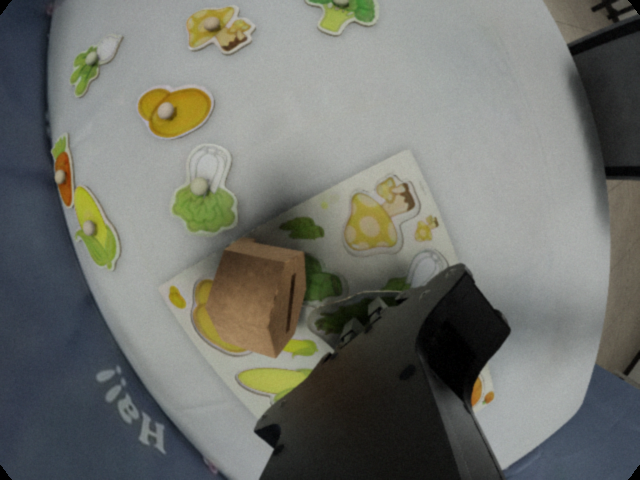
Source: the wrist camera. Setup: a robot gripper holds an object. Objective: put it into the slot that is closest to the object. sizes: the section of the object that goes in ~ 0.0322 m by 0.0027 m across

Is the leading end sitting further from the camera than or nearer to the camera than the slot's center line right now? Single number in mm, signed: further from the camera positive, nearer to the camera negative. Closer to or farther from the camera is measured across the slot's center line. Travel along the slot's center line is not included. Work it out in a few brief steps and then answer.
Leading end at (307, 319), slot at (290, 304)
Gap along the axis ≈ 11.7 mm
Pushed straight in, it lands at (287, 314)
Its miss has a component of 0.4 px nearer to the camera
Scale that way ≈ 0.47 px/mm
Offset = 0.4 / 0.47 = 0.9 mm
So: -0.9
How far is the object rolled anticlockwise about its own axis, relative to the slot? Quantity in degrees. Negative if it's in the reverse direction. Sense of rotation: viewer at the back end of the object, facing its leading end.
-7
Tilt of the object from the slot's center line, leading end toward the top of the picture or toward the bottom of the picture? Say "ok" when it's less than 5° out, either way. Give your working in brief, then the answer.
Leading end at (307, 319)
20 mm back along its center line: (342, 326)
If it were straight, that would be at (342, 327)
The difference has a component of 0.8 px toward the top of the picture
At about 1.8 px/mm, that's 0.8 / 1.8 = 0.4 mm
Its back end leans asin(0.4 / 20) = 1° that way, so its leading end points toward the bottom of the picture
So: ok
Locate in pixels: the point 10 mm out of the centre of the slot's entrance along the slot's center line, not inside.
(307, 308)
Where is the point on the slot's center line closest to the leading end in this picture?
(310, 308)
